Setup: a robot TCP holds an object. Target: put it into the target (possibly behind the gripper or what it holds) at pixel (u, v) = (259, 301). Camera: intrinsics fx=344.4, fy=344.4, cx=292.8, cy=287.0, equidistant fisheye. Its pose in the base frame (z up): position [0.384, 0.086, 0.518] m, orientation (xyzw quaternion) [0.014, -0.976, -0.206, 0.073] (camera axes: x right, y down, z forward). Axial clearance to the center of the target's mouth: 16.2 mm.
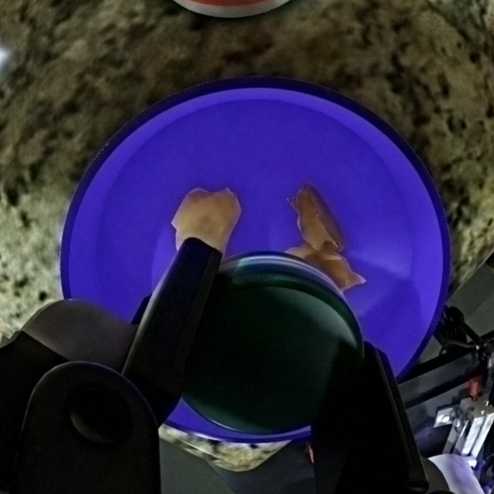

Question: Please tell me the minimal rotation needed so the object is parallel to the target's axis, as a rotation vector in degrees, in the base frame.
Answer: [-1, 0, 0]
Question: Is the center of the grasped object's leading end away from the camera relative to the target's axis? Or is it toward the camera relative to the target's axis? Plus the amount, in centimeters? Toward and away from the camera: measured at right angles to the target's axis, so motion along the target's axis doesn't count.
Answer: 0.01 cm away
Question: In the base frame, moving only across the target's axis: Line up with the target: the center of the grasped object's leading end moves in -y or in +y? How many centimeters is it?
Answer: 0.01 cm -y
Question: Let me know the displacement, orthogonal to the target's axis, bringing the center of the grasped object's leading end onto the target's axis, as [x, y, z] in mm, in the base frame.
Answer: [0.0, -0.1, 0.0]
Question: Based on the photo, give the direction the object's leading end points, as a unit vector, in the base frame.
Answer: [-0.01, 0.01, -1.00]
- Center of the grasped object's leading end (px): [263, 333]
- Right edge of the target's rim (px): [442, 281]
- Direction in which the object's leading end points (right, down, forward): [-0.13, -0.40, 0.91]
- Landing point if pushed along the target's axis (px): [259, 302]
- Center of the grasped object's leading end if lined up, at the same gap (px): [263, 333]
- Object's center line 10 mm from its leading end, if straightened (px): [266, 359]
